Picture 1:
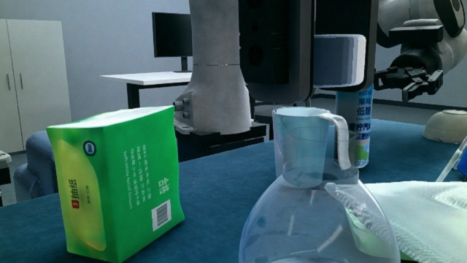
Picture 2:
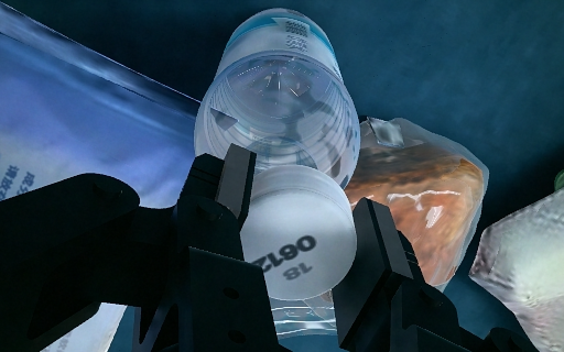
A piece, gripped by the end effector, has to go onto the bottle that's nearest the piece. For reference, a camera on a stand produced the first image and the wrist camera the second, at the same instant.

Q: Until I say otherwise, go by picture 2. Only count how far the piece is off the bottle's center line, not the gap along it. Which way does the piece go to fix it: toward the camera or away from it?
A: Away from the camera, 3.1 mm.
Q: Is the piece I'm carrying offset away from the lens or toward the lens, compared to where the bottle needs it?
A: It's offset toward the lens.
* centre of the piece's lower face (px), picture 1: (317, 83)
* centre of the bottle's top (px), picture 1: (321, 133)
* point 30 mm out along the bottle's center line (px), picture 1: (325, 44)
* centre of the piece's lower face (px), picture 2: (291, 217)
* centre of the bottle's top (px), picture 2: (275, 199)
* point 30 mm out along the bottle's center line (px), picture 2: (274, 254)
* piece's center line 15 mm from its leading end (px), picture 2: (291, 247)
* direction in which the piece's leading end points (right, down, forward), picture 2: [0.01, -0.41, 0.91]
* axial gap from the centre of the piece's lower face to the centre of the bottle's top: 16.8 mm
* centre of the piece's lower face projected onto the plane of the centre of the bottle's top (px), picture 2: (290, 189)
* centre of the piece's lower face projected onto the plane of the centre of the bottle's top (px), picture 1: (315, 130)
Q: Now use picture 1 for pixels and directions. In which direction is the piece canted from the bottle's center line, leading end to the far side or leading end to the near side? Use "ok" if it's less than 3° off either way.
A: ok
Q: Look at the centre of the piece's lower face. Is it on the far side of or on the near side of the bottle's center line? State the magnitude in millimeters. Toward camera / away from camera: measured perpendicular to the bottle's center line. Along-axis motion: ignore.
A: far side, 4.7 mm
